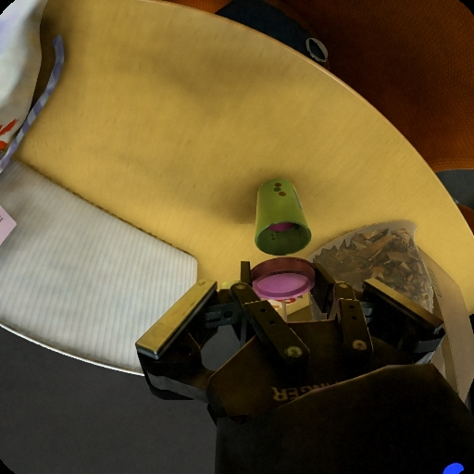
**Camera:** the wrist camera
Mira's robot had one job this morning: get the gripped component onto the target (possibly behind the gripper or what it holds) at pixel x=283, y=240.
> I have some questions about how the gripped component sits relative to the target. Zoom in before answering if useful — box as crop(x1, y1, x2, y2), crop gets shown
crop(240, 190, 340, 290)
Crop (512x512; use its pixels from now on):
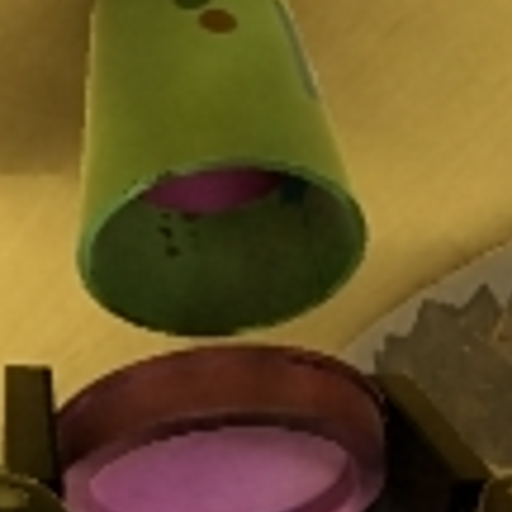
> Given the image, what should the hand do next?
Move the gripped component 4 mm right and 5 mm towards the camera. Then guide it straight on.
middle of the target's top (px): (223, 257)
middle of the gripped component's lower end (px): (215, 438)
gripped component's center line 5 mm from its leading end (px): (219, 469)
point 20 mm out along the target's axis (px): (237, 369)
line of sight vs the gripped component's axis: 61 degrees
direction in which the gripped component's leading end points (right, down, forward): [0.01, -0.77, 0.63]
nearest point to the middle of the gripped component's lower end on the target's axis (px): (242, 419)
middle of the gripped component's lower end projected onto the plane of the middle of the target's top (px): (199, 279)
